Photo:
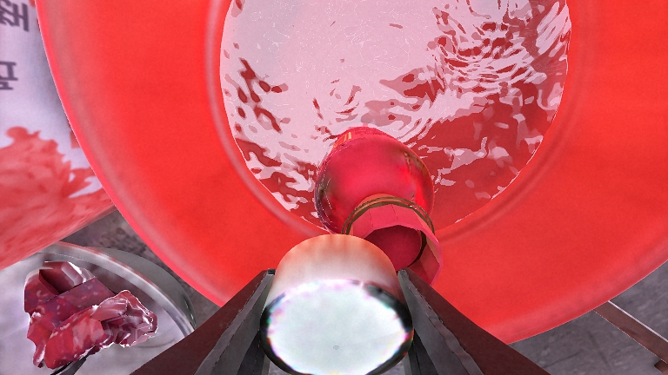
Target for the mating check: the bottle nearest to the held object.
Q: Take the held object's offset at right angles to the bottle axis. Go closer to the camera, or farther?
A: Farther.
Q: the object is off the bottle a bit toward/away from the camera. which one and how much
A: toward, 4.0 mm
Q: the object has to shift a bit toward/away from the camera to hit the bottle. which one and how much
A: away, 4.0 mm
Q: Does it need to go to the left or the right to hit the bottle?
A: right
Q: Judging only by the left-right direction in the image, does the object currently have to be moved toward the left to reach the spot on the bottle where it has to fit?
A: No
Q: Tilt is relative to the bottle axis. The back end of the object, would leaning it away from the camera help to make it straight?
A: No
